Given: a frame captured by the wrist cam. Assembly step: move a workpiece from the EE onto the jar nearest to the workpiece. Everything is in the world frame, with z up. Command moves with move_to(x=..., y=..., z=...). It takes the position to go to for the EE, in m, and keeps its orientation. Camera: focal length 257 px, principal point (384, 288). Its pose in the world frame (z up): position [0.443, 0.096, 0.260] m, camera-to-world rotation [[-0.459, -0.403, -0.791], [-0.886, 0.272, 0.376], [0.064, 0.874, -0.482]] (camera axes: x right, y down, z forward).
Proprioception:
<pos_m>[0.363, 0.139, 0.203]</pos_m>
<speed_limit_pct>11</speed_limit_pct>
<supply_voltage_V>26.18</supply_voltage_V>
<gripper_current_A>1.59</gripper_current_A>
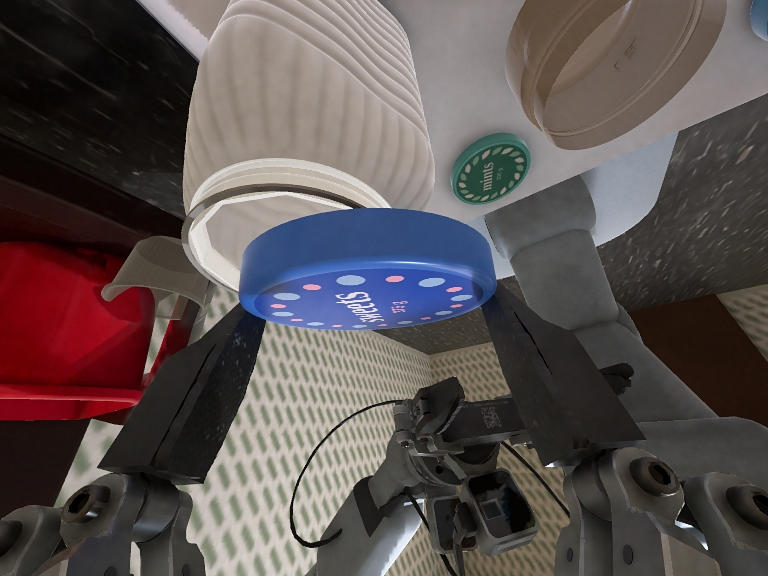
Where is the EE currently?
[0.363, 0.139, 0.203]
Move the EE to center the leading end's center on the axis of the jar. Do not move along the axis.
move_to(x=0.370, y=0.167, z=0.203)
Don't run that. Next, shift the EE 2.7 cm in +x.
move_to(x=0.390, y=0.139, z=0.203)
